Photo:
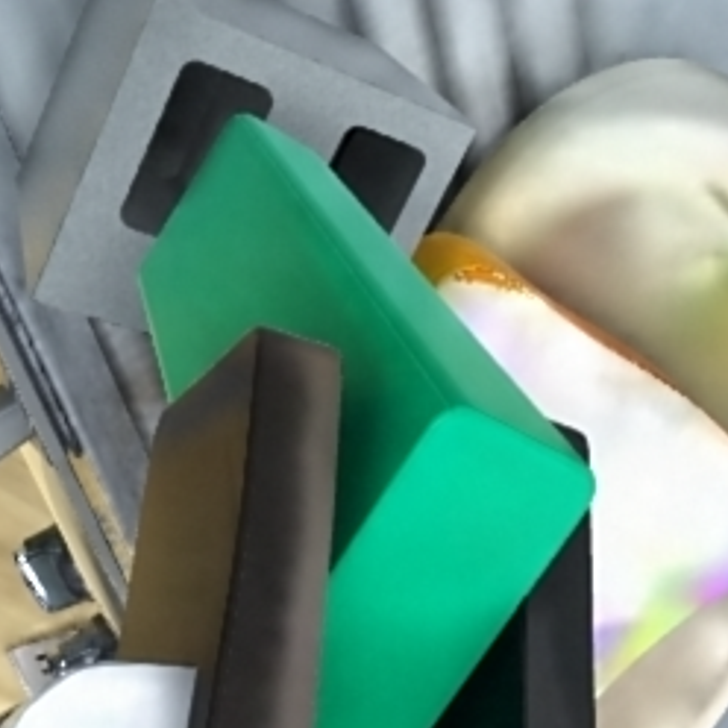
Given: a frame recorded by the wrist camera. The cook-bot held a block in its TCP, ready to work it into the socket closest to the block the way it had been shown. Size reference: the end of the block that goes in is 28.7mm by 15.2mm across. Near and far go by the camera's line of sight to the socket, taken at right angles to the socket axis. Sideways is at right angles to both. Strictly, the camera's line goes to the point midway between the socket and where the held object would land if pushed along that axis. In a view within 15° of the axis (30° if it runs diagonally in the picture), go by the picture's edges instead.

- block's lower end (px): (229, 219)
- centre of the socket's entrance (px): (196, 158)
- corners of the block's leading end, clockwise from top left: (236, 105), (327, 159), (223, 326), (130, 280)
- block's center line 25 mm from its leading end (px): (261, 282)
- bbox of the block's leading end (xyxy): [130, 105, 327, 326]
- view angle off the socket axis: 22°
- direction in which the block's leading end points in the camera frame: [-0.25, -0.35, 0.90]
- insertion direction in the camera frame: [-0.28, -0.42, 0.86]
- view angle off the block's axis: 20°
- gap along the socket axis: 2.61 cm
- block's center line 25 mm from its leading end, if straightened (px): (269, 297)
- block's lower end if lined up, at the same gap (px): (228, 220)
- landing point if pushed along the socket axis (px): (197, 157)
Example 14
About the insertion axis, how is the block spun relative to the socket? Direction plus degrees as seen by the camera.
CW 8°
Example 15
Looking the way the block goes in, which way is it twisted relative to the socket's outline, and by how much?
Clockwise, 8°
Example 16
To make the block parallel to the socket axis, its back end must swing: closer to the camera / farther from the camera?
farther
